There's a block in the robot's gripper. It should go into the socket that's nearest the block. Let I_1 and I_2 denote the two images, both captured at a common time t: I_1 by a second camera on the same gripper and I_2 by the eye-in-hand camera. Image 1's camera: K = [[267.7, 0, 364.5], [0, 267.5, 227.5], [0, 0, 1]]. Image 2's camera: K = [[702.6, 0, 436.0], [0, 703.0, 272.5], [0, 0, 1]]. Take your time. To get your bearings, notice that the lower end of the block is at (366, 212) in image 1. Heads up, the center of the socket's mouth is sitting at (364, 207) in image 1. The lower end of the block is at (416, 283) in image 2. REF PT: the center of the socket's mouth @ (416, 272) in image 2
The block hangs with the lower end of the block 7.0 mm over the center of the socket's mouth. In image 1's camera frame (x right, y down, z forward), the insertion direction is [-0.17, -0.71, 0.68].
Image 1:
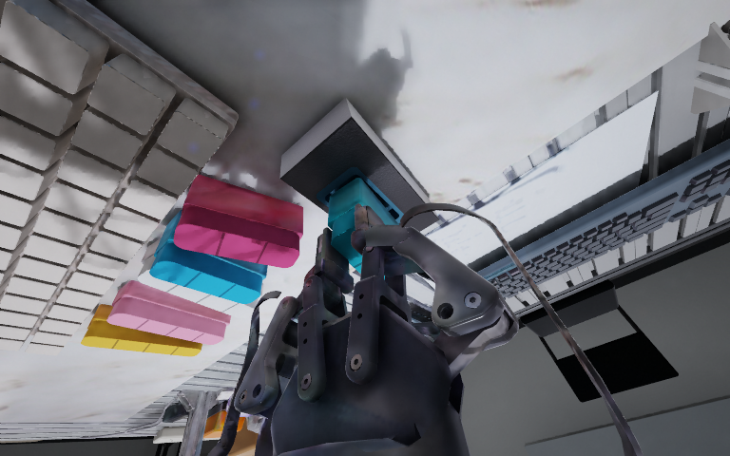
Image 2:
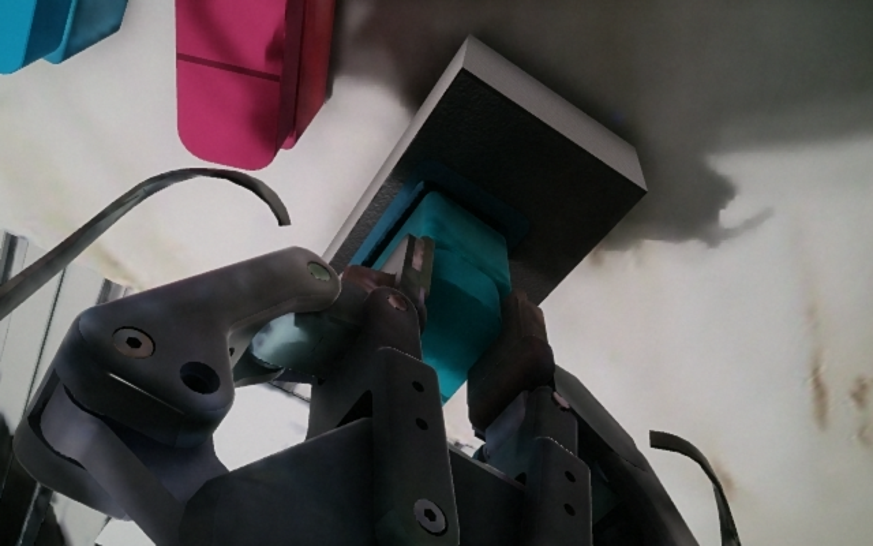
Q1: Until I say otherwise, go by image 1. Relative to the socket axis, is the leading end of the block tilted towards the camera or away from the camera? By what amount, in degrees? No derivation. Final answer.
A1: 9° away

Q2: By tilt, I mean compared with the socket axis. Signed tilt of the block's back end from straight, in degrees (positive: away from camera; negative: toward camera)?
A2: -9°

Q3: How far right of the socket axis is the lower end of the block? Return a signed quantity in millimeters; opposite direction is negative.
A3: 0.5

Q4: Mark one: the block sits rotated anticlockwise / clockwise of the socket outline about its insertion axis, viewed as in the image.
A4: clockwise

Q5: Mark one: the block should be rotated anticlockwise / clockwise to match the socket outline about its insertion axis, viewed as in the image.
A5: anticlockwise
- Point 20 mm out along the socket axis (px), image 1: (368, 223)
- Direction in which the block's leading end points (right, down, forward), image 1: [-0.04, -0.63, 0.78]
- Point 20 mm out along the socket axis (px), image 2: (409, 306)
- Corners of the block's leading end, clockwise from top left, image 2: (432, 186), (510, 240), (402, 369), (328, 324)
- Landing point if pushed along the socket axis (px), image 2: (419, 272)
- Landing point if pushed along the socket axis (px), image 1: (364, 207)
